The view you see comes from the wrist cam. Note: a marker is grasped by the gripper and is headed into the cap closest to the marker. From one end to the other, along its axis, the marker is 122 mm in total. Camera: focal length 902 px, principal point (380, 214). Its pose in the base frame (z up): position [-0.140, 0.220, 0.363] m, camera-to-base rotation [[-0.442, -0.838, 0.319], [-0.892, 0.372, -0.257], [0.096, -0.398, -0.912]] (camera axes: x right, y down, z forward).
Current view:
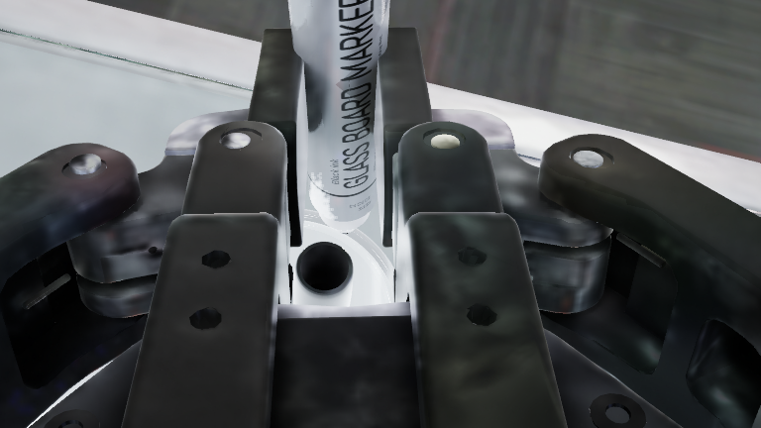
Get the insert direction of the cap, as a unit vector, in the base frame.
[0.00, 0.00, -1.00]
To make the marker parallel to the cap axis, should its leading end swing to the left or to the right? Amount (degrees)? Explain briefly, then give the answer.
Leading end at (345, 231)
50 mm back along its center line: (342, 134)
If it were straight, that would be at (360, 135)
The difference has a component of 17.8 px to the left
At about 5.05 px/mm, that's 17.8 / 5.05 = 3.5 mm
Its upper end leans asin(3.5 / 50) = 4° that way, so its leading end points to the right
Final answer: 4 degrees left
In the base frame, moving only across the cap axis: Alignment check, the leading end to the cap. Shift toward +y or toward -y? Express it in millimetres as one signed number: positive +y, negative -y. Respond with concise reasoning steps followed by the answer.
Move to the right ≈ -4.0 mm, along [-0.54, -0.84, 0.00]
Move further from the camera ≈ -0.1 mm, along [0.84, -0.54, 0.00]
y: -4.0 × -0.84 + -0.1 × -0.54 = 3.4 mm
Final answer: 3.4
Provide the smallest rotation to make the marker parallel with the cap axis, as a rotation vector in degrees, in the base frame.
[4, -2, 0]
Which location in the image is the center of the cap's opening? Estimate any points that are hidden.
(324, 267)
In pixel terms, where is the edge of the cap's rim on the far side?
(327, 245)
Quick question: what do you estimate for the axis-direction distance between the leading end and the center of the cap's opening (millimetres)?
27.6
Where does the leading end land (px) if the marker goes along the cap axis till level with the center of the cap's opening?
(339, 269)
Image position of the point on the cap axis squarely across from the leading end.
(328, 229)
